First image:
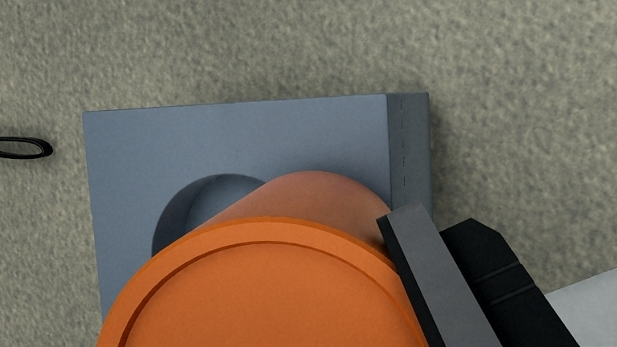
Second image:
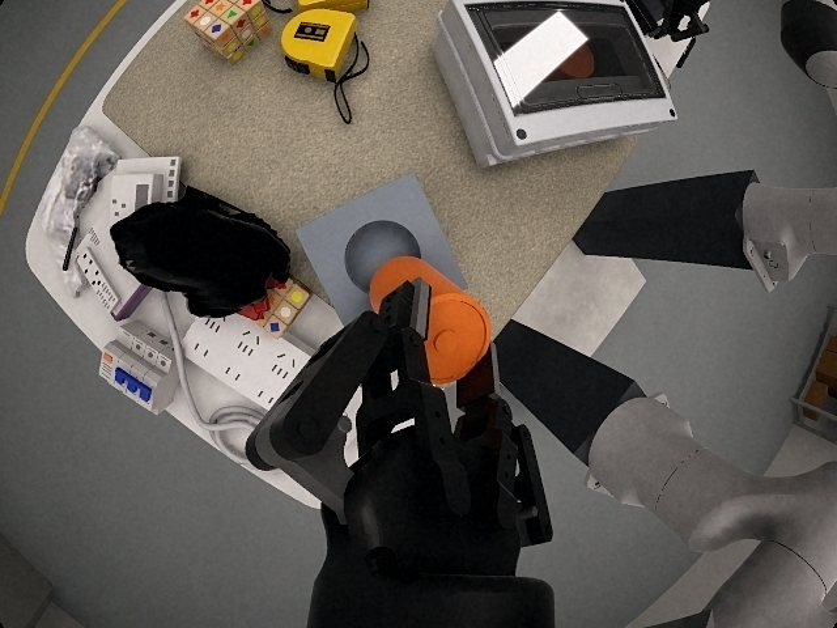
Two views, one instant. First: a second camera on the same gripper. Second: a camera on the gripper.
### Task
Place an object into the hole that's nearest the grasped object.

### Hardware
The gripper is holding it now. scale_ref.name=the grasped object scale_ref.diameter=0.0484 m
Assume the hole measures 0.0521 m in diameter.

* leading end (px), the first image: x=313, y=264
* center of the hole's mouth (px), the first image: x=233, y=266
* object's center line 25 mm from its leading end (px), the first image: x=305, y=289
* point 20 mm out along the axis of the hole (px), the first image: x=199, y=288
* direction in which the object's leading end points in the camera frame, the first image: [0.08, -0.08, 0.99]
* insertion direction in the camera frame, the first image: [0.31, -0.13, 0.94]
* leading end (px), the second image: x=404, y=290
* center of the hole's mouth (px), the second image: x=382, y=258
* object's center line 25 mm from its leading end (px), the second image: x=414, y=303
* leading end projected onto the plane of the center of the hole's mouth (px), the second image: x=403, y=289
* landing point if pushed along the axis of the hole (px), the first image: x=320, y=258
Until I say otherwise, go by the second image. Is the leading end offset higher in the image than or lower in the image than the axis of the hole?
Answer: lower
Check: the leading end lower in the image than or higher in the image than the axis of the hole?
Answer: lower
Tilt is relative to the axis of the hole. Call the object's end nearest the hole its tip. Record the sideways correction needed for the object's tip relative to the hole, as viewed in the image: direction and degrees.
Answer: Right, 8°
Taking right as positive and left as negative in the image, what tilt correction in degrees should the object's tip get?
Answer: 8°
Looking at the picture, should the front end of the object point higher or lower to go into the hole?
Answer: lower
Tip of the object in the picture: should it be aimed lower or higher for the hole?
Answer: lower
